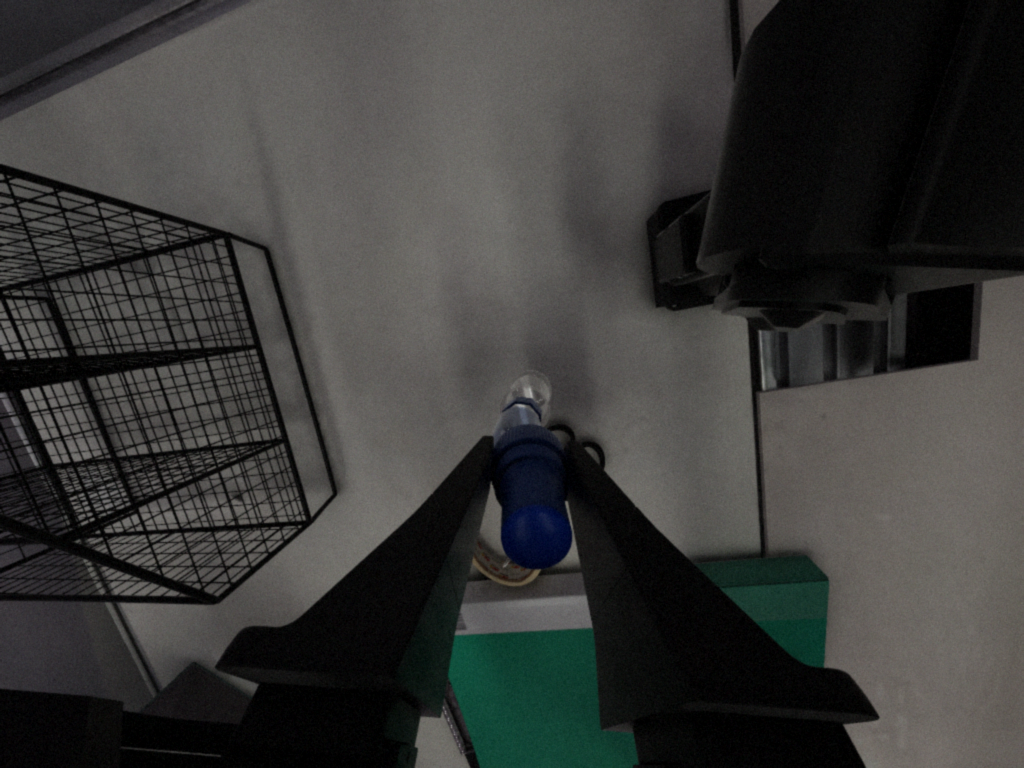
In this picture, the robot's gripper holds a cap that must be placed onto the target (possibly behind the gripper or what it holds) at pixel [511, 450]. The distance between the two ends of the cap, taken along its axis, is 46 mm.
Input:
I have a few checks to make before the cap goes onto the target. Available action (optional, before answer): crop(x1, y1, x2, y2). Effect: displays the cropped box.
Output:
crop(440, 380, 650, 590)
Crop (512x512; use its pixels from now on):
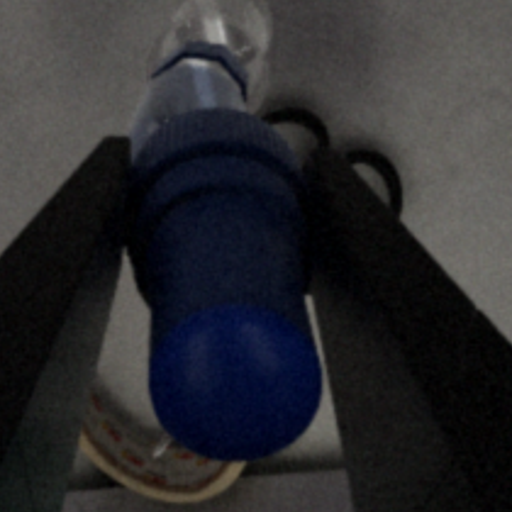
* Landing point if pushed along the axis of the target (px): (218, 170)
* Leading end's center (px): (215, 189)
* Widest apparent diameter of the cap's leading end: 175 px
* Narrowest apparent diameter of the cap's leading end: 161 px
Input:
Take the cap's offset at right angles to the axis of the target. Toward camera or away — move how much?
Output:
2.5 mm away from the camera.
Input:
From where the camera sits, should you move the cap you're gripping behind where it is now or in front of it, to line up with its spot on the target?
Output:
Behind
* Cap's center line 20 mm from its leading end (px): (222, 257)
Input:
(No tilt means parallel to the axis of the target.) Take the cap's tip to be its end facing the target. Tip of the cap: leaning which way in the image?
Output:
Left
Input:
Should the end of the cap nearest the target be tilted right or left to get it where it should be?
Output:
right
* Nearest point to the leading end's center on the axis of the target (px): (168, 191)
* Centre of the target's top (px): (174, 172)
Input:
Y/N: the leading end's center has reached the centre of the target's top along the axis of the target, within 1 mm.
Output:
No
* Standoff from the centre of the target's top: 7.4 mm
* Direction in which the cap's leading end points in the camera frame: [0.01, -0.20, 0.98]
